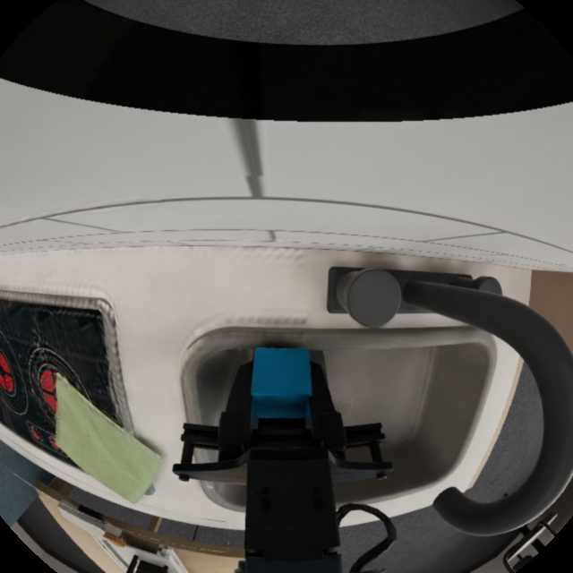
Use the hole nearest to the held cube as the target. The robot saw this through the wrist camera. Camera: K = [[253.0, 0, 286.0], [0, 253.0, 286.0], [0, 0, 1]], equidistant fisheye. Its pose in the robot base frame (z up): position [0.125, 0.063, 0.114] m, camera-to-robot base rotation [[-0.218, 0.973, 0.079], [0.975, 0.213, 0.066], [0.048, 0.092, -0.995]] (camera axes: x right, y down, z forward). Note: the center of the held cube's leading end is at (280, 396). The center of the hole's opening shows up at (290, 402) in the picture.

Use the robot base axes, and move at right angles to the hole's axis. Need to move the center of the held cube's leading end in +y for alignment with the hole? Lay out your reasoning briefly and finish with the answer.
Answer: Move right ≈ 6.9 mm, along [-0.10, 0.99, 0.11]
Move away from the camera ≈ 0.6 mm, along [-0.46, 0.05, -0.89]
y: 6.9 × 0.99 + 0.6 × 0.05 = 6.9 mm
So: yes
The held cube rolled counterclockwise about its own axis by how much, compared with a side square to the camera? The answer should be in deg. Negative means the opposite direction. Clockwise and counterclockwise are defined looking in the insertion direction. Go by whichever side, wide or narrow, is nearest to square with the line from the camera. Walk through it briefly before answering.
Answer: Across its leading end, its midline runs from (255, 395) to (305, 396)
Square to the camera, that would run from (255, 393) to (305, 398)
So it's rolled about 4° counterclockwise
So: 4
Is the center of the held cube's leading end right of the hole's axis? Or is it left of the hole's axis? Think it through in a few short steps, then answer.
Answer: Leading end at (280, 396), hole at (290, 402)
Gap along the axis ≈ 6.4 mm
Pushed straight in, it lands at (279, 401)
Its miss has a component of 11.0 px left
Scale that way ≈ 1.59 px/mm
Offset = 11.0 / 1.59 = 6.9 mm
So: left
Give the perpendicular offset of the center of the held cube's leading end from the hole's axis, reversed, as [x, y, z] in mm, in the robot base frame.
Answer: [-1.0, 6.8, 0.3]
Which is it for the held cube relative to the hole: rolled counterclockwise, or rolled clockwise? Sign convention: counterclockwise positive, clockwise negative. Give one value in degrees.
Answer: 1
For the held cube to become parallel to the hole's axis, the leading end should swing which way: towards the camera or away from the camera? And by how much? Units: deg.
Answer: towards, 6°
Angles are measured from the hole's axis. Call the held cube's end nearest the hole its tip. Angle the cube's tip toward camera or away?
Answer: toward
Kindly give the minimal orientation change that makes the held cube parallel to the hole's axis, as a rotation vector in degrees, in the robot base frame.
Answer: [1, -6, -1]
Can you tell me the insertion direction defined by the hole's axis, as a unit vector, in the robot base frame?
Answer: [0.88, 0.14, -0.45]
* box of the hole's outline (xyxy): [261, 379, 319, 426]
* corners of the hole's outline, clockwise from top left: (265, 379), (315, 381), (319, 426), (261, 424)
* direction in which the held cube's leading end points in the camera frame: [-0.06, 0.79, 0.61]
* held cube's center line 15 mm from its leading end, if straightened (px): (281, 382)
